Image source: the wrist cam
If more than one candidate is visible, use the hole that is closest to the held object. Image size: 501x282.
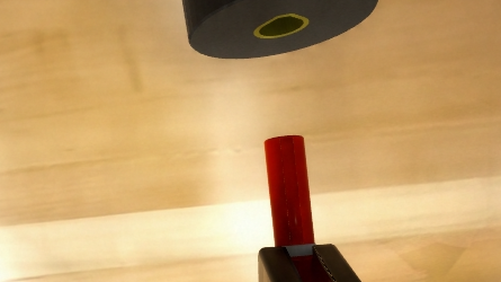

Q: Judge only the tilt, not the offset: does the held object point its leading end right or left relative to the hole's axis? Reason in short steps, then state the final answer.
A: Leading end at [283, 138]
30 mm back along its center line: [294, 243]
If it were straight, that would be at [302, 242]
The difference has a component of 7.6 px left
At about 3.62 px/mm, that's 7.6 / 3.62 = 2.1 mm
Its tail end leans asin(2.1 / 30) = 4° that way, so its leading end points right
Final answer: right
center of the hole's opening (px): [281, 26]
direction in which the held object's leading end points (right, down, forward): [-0.09, -0.99, 0.09]
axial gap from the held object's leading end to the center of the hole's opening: 32.2 mm
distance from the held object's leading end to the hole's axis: 4.9 mm
